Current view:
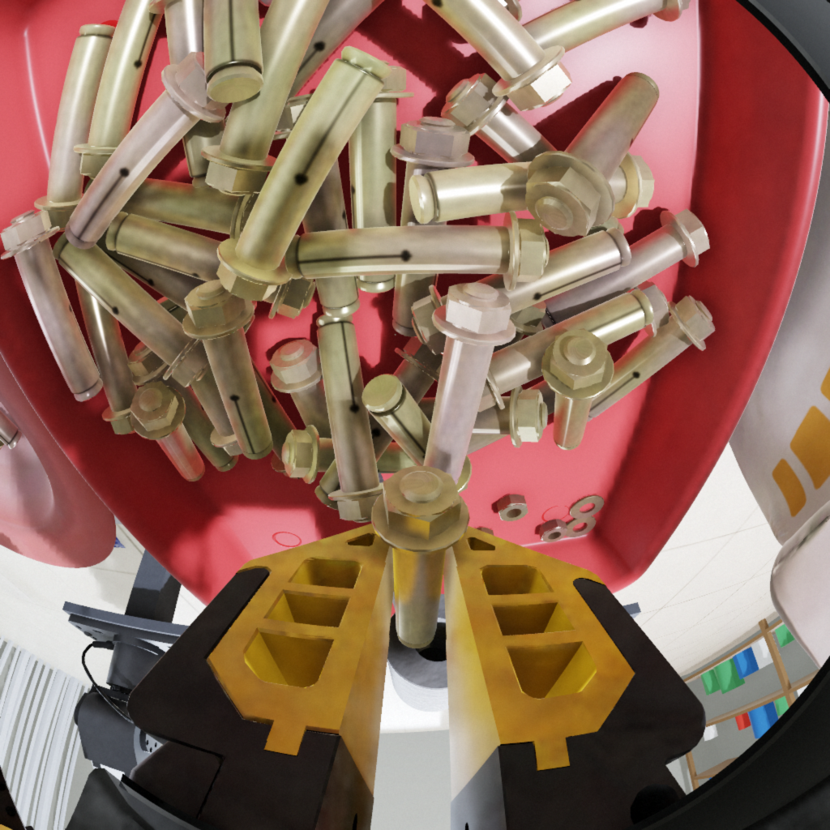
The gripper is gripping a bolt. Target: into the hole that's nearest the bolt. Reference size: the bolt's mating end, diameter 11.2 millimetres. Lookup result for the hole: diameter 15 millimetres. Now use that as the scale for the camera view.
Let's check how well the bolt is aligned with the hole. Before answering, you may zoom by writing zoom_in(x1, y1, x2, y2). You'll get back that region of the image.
zoom_in(330, 520, 490, 680)
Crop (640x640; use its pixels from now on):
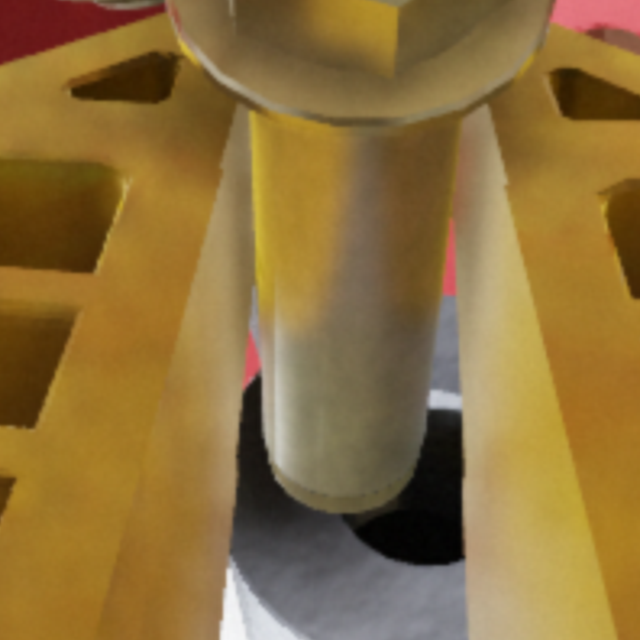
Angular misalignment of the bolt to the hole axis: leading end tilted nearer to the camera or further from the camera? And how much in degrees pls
Nearer, 8°
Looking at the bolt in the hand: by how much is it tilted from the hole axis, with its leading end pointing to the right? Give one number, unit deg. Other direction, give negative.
0
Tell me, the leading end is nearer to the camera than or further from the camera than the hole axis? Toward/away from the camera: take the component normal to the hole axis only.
Nearer
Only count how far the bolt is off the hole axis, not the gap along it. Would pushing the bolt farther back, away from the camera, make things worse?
No
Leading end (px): [343, 450]
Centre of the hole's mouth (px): [428, 476]
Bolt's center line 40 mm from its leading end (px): [355, 122]
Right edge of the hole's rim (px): [525, 482]
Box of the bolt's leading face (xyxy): [268, 387, 418, 516]
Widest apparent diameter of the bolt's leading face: 151 px
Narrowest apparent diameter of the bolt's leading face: 129 px
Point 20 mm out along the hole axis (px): [442, 389]
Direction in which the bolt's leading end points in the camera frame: [-0.01, 0.84, 0.55]
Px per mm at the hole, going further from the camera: 11.7
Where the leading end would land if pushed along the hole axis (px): [342, 493]
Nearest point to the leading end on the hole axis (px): [435, 432]
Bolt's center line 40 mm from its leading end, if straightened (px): [346, 205]
